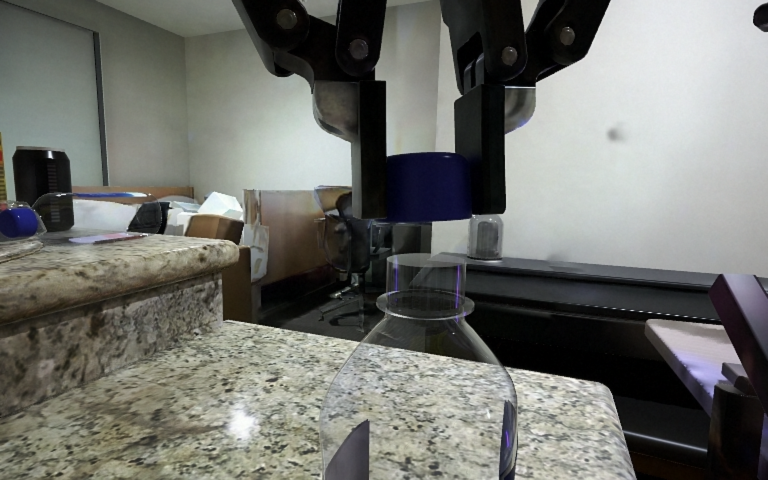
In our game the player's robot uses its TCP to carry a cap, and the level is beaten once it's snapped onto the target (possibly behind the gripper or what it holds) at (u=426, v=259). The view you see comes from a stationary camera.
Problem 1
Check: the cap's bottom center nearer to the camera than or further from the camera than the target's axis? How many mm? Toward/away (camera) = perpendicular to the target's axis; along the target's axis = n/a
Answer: Further, 0.9 mm
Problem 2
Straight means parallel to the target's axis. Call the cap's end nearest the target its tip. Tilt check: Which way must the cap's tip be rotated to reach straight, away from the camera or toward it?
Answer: The tip must be rotated 2° away from the camera.
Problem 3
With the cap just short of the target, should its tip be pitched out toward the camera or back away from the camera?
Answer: Back away from the camera
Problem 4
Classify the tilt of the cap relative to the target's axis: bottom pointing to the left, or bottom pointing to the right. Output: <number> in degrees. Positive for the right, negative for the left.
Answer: 4
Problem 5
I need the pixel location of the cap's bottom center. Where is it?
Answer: (422, 220)
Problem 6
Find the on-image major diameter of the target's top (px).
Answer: 80 px
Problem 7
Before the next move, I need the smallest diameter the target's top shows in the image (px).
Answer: 14 px
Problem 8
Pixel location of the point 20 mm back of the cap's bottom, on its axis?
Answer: (420, 156)
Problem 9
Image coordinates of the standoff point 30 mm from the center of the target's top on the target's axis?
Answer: (429, 164)
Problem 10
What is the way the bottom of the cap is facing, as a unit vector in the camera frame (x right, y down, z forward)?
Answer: [0.04, 1.00, 0.08]
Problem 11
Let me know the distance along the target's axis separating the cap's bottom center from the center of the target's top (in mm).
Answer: 12.6 mm
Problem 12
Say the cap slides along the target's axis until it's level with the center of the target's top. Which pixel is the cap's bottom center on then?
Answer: (421, 258)
